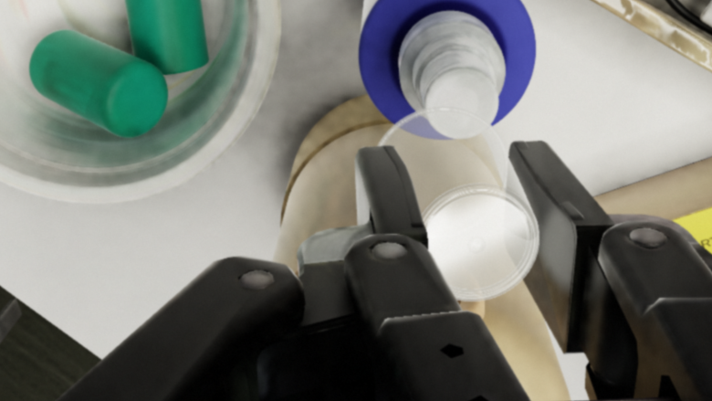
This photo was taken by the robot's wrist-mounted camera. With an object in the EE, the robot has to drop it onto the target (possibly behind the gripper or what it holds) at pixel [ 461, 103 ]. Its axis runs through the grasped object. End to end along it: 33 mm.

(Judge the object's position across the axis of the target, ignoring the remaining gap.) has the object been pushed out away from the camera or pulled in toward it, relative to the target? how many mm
pushed out away from the camera, 1 mm
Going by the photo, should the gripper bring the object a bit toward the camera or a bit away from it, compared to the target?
A bit toward the camera, 1 mm.
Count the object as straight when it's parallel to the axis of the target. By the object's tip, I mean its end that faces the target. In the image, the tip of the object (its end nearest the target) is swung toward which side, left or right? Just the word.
left
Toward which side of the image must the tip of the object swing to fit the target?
Right
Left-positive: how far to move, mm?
-8 mm
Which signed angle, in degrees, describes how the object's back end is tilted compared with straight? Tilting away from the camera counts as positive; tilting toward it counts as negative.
+3°
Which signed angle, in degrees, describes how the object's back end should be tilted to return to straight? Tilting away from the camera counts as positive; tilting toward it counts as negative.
-3°
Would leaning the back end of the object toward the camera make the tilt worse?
No
